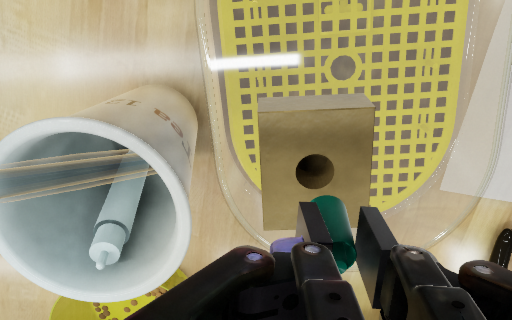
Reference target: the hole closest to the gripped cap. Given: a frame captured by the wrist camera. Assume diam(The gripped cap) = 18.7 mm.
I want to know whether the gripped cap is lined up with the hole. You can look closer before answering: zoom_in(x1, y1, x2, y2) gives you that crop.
zoom_in(190, 70, 380, 260)
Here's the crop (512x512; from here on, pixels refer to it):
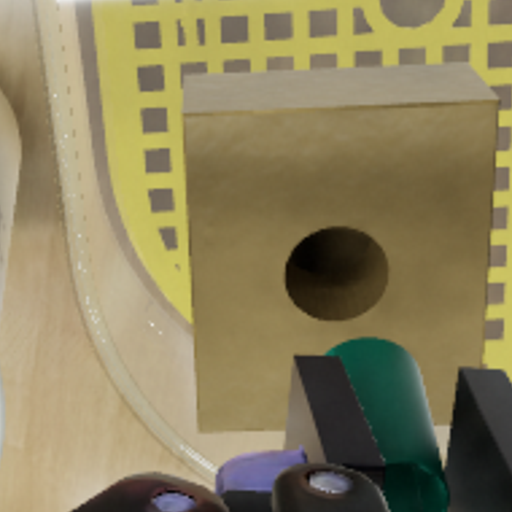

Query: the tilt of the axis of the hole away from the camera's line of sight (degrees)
26°

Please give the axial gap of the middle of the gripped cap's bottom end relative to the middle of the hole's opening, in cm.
2.84 cm

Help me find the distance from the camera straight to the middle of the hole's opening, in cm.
21.3 cm

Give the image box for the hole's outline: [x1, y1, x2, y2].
[284, 226, 388, 321]

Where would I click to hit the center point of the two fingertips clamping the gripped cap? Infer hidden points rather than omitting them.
(386, 426)

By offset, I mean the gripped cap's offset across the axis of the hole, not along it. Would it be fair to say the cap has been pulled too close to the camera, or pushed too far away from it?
pushed

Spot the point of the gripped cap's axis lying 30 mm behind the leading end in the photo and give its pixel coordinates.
(392, 503)

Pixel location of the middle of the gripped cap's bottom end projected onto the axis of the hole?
(355, 347)

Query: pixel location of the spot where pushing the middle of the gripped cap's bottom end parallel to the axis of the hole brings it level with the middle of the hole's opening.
(345, 308)

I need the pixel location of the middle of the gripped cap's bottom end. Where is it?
(364, 384)

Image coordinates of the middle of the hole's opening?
(336, 275)

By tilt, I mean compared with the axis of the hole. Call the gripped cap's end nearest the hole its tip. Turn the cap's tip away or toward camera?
away

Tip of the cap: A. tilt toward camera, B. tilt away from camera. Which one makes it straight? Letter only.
B
